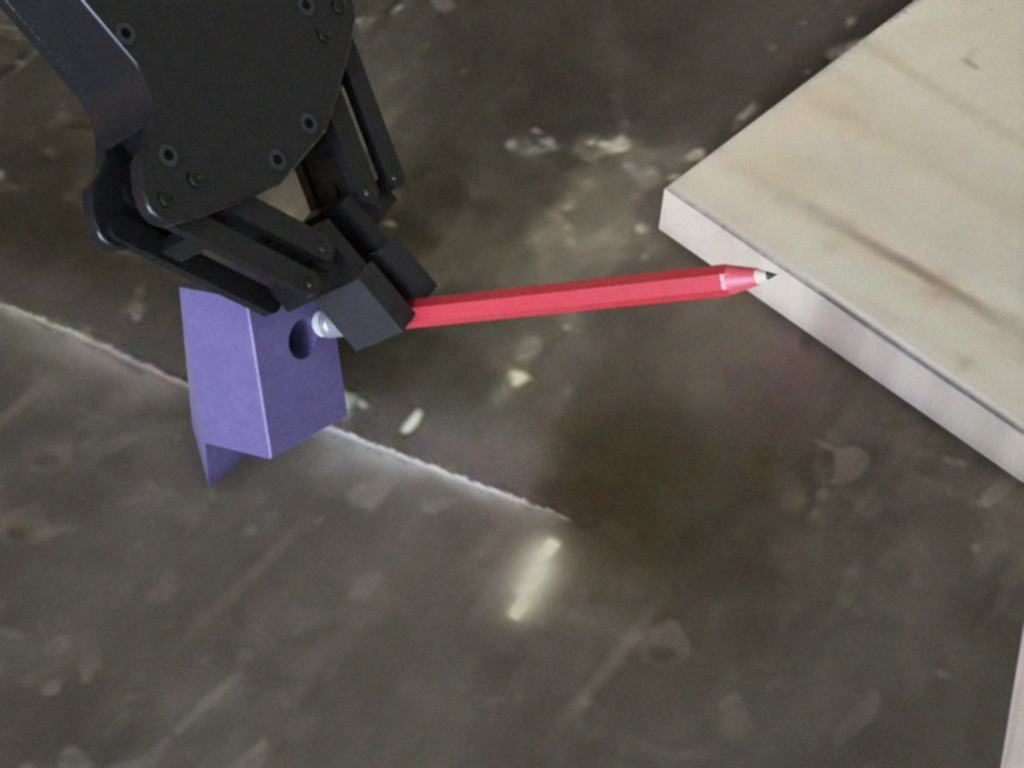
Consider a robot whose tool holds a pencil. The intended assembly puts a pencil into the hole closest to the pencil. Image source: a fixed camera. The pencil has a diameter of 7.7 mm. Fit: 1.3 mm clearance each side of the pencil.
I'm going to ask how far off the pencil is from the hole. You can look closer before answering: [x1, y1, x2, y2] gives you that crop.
[250, 250, 390, 390]
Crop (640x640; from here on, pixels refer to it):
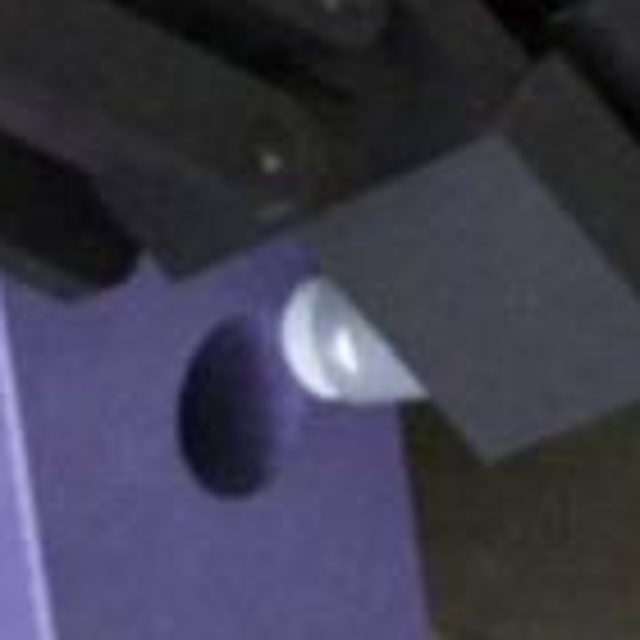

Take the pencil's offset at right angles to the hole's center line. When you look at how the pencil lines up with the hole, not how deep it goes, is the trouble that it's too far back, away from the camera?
Yes

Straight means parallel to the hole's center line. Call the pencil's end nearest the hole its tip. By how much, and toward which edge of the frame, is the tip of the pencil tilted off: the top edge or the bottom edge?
12.9° toward the bottom edge

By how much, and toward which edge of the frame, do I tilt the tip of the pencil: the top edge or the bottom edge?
12.9° toward the top edge

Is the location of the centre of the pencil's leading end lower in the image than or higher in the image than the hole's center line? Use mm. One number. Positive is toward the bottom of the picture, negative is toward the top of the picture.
-4.4

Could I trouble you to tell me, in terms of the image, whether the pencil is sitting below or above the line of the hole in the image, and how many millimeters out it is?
Above, 4.4 mm
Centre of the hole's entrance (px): [242, 405]
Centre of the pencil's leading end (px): [313, 337]
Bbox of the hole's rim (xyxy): [176, 312, 307, 499]
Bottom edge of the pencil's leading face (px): [312, 399]

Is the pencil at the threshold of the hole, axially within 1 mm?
Yes
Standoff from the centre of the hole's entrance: 0.7 mm
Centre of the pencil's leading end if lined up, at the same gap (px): [252, 407]
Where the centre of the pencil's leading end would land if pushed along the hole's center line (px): [303, 335]
